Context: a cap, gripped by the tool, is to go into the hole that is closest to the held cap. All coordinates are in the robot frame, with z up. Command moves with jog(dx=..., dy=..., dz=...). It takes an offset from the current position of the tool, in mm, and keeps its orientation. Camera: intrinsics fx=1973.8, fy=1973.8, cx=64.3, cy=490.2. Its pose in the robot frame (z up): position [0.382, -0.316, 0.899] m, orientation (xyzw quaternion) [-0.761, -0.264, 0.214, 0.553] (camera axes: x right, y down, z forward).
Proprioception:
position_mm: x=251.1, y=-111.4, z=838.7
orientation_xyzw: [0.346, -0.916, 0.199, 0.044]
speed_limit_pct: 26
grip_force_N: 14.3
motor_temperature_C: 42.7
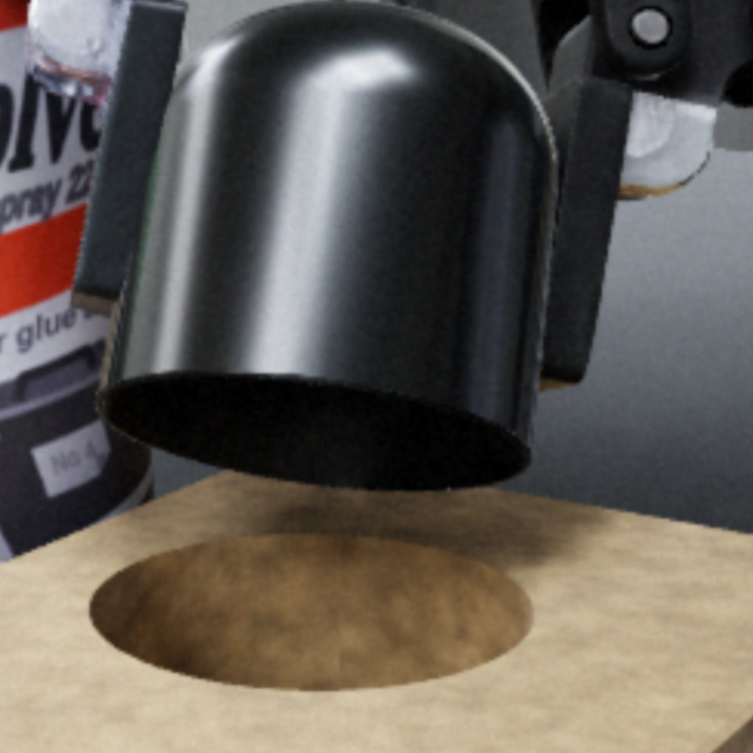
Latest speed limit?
26%
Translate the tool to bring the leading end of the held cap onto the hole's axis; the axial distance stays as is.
jog(dx=-0.3, dy=0.4, dz=0.0)
